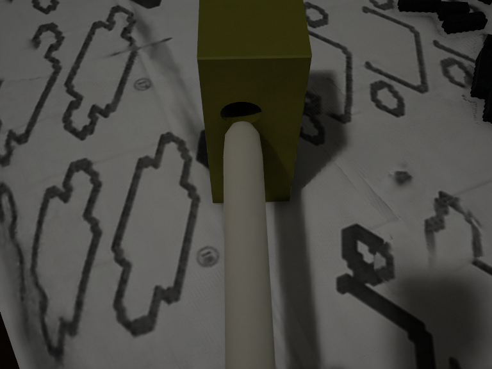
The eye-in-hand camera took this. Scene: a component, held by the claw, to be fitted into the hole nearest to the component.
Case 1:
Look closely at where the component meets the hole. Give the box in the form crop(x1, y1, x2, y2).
crop(140, 70, 330, 260)
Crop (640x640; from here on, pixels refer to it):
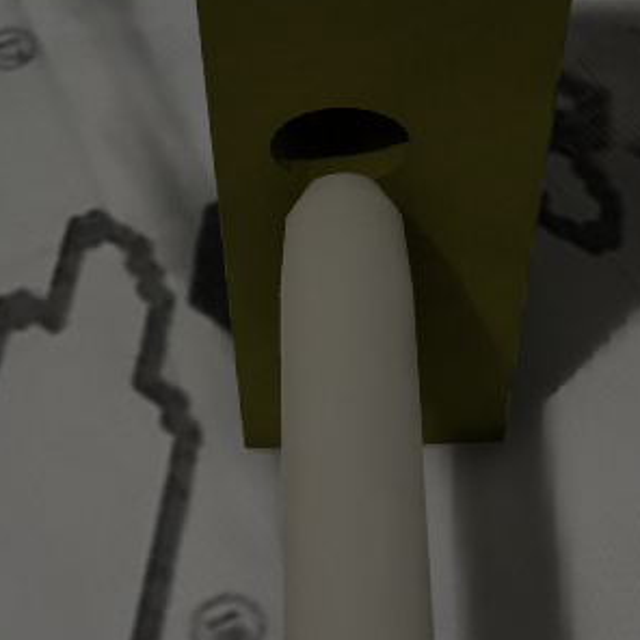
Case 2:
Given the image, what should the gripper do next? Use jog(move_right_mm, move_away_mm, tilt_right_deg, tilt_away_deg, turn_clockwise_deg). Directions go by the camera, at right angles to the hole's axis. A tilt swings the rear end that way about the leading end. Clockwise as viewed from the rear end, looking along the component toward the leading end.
jog(-0.1, -3.2, 0, 1, 0)
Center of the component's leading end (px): (342, 190)
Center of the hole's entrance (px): (340, 147)
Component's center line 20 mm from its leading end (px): (349, 356)
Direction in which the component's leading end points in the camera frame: [-0.03, -0.82, 0.57]
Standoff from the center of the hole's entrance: 0.3 cm
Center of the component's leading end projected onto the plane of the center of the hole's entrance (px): (342, 168)
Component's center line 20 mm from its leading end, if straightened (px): (348, 358)
